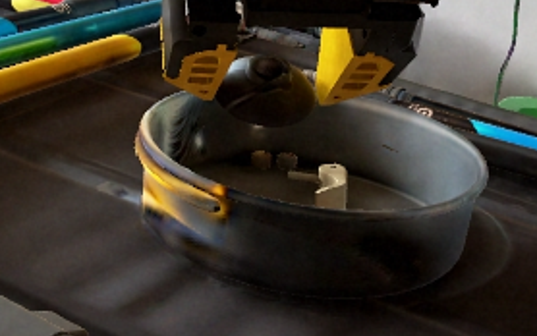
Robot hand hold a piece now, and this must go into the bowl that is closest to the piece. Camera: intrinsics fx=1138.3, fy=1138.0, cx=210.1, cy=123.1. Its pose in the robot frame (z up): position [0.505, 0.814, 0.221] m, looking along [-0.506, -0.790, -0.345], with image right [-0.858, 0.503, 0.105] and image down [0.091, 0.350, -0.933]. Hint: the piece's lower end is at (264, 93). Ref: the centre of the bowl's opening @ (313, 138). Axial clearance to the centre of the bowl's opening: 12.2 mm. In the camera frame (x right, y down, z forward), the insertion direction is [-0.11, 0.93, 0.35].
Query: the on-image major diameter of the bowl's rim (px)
335 px
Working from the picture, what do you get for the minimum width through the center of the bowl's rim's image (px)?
116 px
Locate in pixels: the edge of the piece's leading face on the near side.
(257, 126)
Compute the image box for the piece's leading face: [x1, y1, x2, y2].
[213, 61, 315, 127]
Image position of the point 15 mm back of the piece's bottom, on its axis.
(269, 68)
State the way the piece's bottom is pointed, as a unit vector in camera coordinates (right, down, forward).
[-0.13, 0.75, 0.65]
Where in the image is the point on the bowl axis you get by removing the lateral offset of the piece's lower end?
(317, 113)
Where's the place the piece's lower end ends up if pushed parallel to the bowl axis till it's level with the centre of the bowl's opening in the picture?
(261, 118)
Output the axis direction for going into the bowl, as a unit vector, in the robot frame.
[0.00, 0.00, -1.00]
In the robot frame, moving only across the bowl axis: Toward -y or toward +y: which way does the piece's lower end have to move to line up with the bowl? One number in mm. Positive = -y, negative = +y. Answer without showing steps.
-28.8
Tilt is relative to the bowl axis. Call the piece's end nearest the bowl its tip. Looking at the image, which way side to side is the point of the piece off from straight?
Left
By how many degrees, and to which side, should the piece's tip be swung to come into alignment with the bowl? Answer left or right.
3.8 degrees, right
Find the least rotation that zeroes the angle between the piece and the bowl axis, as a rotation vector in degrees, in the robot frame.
[19, -9, 0]
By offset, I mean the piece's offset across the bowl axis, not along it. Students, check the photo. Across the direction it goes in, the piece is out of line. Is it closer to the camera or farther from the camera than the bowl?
Farther
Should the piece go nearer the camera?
Yes
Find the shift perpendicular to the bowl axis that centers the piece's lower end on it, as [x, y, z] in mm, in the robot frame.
[-9.4, 28.8, 0.0]
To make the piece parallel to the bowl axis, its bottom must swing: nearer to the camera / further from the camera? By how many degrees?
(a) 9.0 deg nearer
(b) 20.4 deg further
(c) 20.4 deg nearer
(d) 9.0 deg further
c
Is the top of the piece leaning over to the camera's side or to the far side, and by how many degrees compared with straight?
To the camera's side, 20.4 degrees.
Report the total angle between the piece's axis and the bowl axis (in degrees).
20.8 deg
